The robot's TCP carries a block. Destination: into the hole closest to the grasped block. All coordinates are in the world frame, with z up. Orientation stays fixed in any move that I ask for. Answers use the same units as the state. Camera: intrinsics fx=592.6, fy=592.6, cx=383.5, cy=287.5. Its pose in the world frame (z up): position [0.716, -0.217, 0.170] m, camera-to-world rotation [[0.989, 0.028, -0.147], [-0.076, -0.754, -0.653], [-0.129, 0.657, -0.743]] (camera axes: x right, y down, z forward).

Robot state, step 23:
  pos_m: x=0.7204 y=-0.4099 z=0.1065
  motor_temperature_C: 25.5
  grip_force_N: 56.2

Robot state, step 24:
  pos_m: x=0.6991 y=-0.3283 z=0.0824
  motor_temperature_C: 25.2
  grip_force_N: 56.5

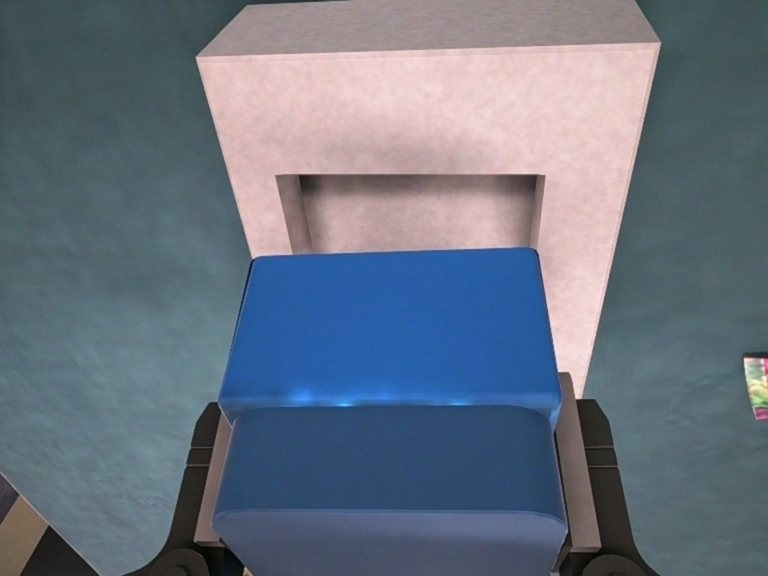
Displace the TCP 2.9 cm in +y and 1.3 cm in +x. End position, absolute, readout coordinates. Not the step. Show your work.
Now at x=0.6991 y=-0.3283 z=0.0824
Move by x=0.0130 y=0.0290 z=0.0000
x: 0.6991 + 0.0130 = 0.7121
y: -0.3283 + 0.0290 = -0.2993
z: 0.0824 + 0.0000 = 0.0824
So: x=0.7121 y=-0.2993 z=0.0824
